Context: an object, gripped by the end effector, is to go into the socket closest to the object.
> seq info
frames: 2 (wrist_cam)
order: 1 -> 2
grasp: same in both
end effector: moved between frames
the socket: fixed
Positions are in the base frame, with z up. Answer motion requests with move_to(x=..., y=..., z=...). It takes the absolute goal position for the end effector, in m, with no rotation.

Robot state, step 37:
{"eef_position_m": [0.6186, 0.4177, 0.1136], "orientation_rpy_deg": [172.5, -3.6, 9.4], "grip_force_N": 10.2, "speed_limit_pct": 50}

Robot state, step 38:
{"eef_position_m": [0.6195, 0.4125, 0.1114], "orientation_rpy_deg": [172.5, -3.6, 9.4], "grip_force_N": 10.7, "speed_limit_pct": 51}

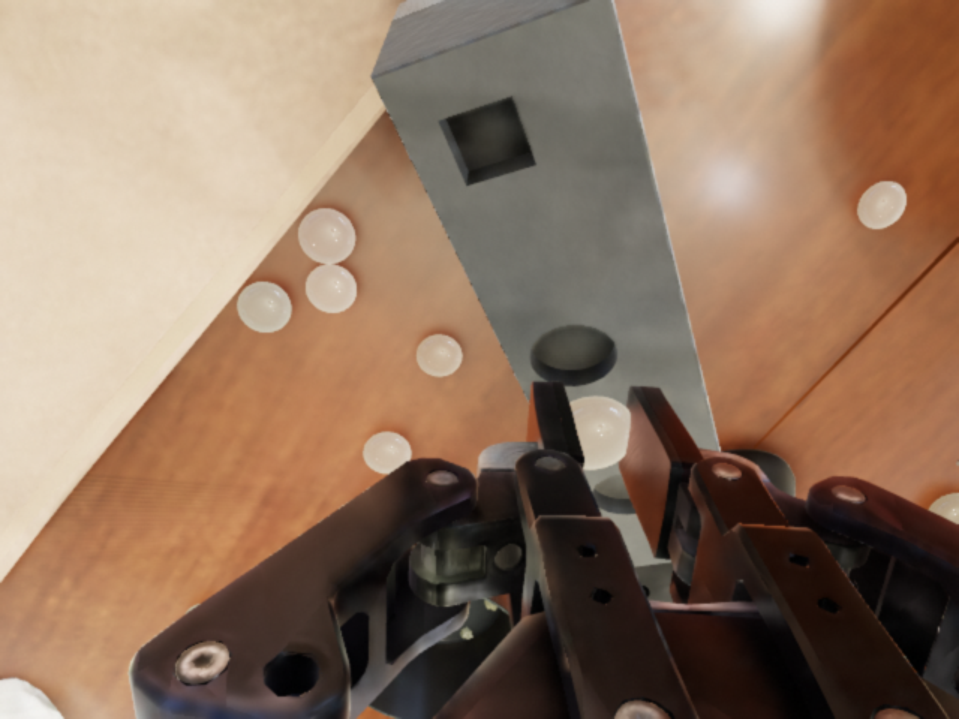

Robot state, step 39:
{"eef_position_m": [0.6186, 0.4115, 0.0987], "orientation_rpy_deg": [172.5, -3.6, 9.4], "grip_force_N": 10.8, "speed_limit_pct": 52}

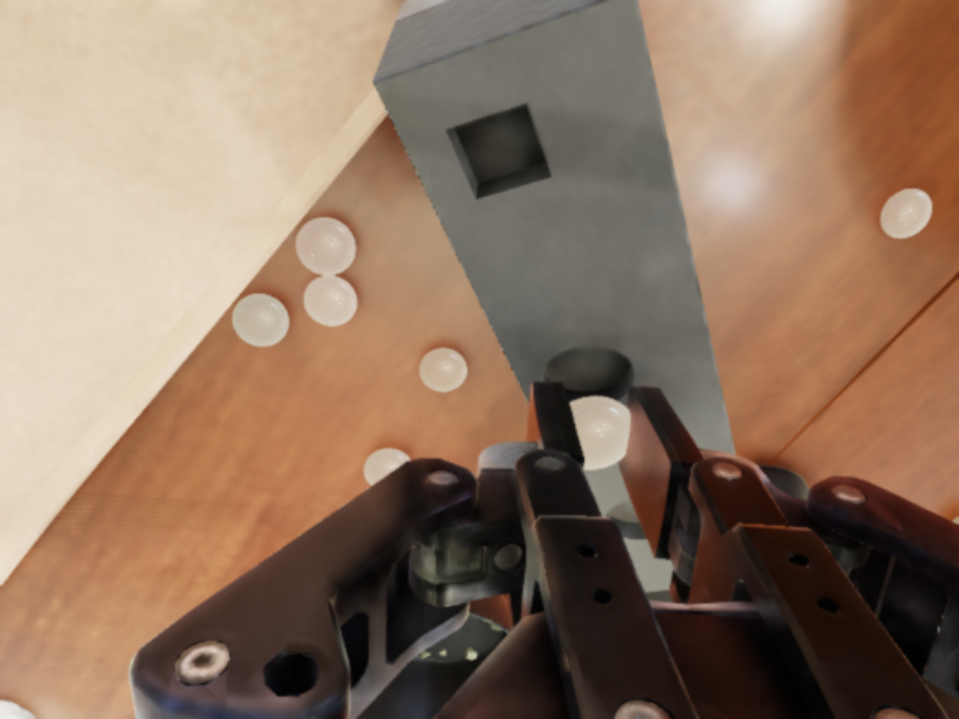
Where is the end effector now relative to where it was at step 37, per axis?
[0.0000, -0.0062, -0.0149]
